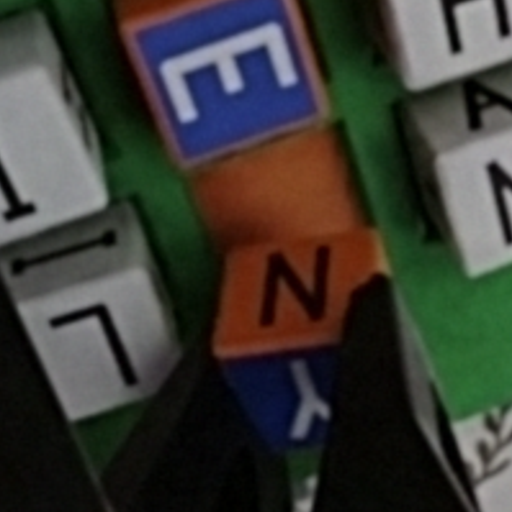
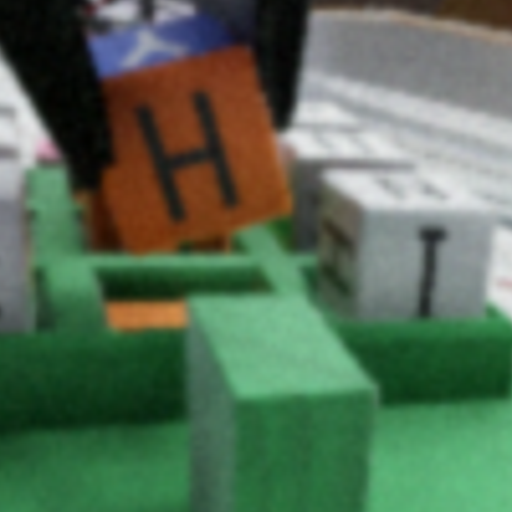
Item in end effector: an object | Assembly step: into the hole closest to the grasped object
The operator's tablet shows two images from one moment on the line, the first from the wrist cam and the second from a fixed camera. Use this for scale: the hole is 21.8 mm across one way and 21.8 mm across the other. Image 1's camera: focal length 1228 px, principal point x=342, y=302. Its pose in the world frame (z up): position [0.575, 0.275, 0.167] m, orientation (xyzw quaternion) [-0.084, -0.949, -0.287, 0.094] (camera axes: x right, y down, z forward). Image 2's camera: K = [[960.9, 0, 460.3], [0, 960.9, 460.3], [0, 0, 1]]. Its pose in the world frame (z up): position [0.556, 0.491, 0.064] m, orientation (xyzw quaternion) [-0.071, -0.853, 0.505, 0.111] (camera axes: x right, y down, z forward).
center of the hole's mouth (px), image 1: x=286, y=220
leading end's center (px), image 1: x=319, y=289
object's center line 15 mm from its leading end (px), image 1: x=312, y=369
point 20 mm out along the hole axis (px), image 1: x=315, y=294
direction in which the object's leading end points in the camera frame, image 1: [0.04, -0.68, 0.73]
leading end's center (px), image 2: x=201, y=209
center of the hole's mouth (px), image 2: x=190, y=293
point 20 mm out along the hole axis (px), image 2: x=188, y=141
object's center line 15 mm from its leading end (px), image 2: x=163, y=89
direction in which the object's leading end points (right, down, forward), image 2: [0.13, 0.76, 0.63]
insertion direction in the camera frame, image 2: [-0.12, 0.88, 0.47]
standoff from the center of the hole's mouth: 13 mm
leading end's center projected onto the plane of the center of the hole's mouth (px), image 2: x=202, y=304
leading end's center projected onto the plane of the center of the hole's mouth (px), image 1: x=300, y=243

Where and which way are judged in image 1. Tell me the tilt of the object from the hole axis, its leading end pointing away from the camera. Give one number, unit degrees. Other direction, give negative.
-5

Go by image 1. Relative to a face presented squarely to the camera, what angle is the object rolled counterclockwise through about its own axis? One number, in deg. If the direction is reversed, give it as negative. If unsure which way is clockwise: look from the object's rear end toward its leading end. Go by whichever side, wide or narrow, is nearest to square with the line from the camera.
17

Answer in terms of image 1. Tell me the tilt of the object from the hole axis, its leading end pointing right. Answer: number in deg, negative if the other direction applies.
18

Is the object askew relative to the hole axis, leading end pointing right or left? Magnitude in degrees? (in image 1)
18° right

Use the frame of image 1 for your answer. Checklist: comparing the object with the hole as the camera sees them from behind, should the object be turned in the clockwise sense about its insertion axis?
No

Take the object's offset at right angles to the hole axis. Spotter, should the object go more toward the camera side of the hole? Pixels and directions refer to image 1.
Yes

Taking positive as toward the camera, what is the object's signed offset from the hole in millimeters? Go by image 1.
-4 mm

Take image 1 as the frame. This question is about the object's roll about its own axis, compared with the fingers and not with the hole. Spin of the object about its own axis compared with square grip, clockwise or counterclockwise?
clockwise

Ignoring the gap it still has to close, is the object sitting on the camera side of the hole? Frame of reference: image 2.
Yes

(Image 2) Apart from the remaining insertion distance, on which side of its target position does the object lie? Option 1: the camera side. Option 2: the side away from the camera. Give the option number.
1
